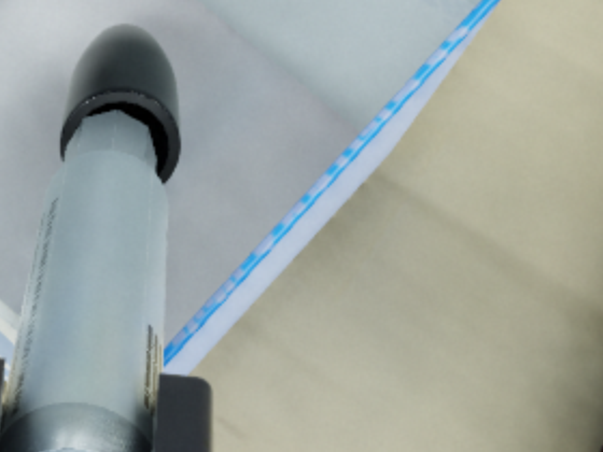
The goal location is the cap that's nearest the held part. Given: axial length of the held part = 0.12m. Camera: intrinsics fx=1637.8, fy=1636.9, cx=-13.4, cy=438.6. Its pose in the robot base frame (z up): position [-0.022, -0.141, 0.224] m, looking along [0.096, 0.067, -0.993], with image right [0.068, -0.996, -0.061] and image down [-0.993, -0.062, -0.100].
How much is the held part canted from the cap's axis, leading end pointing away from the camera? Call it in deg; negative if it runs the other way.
0.9
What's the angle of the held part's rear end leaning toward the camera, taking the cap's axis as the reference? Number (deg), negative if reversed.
0.9
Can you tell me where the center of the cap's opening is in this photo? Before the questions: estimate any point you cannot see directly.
(120, 148)
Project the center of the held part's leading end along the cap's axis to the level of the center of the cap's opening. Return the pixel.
(111, 147)
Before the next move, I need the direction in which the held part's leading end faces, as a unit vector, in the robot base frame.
[0.60, -0.02, -0.80]
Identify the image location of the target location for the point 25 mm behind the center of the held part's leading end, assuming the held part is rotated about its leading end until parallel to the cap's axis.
(107, 209)
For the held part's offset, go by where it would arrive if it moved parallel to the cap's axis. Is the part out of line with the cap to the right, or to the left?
left
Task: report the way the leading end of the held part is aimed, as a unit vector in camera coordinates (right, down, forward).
[0.11, -0.52, 0.85]
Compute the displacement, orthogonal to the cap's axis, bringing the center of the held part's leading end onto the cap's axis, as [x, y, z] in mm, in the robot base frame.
[-0.1, -1.5, -0.1]
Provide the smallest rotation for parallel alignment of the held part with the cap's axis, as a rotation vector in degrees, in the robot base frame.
[1, -1, 1]
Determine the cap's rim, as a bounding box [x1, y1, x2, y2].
[71, 101, 169, 193]
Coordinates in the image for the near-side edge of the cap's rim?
(123, 101)
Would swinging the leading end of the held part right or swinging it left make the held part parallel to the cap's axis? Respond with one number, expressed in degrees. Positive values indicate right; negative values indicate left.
-1.2
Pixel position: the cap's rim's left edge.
(70, 145)
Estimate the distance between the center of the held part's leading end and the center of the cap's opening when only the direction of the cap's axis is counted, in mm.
2.5 mm
